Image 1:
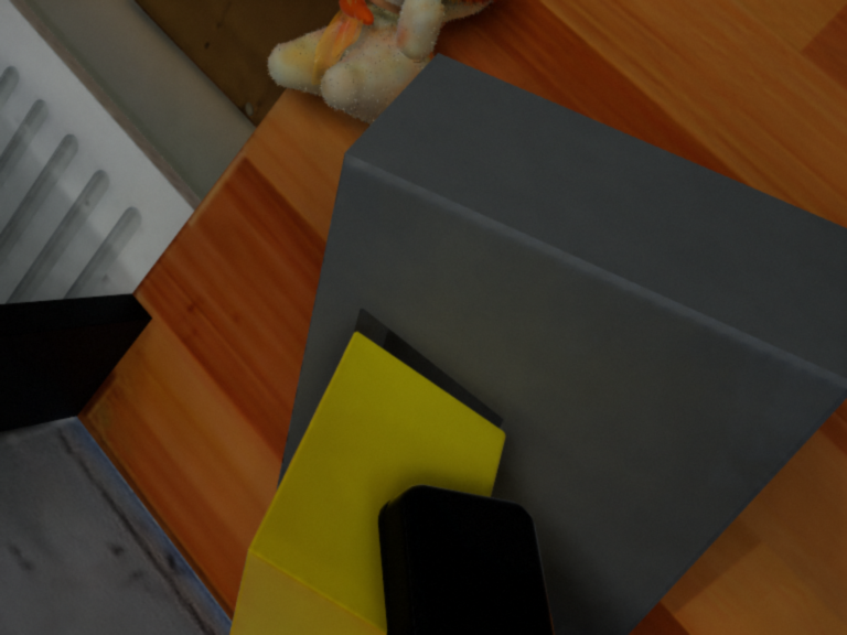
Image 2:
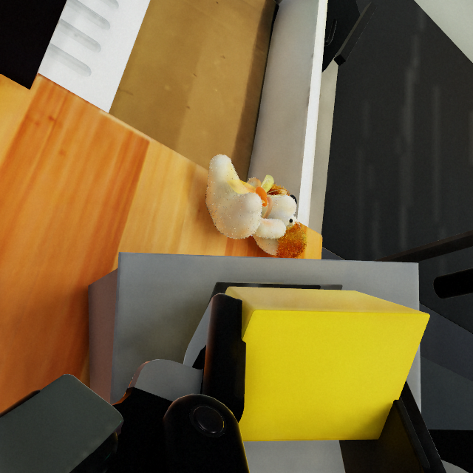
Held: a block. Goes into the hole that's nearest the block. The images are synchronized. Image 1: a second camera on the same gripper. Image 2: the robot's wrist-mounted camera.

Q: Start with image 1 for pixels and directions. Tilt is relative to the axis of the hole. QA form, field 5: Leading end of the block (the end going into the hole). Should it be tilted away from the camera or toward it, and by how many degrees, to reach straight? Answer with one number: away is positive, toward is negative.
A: -3.4°

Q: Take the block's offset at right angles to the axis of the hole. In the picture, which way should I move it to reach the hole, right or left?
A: left

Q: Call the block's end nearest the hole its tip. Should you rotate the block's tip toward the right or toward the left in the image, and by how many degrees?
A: Toward the right, 6.8°

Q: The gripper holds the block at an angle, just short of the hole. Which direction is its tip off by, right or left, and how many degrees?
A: Left, 6.8 degrees

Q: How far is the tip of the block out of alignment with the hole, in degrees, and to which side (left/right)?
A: 6.8 degrees, left

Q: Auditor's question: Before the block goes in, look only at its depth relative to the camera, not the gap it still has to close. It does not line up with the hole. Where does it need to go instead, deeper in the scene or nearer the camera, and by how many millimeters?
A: Deeper in the scene, 2.3 mm
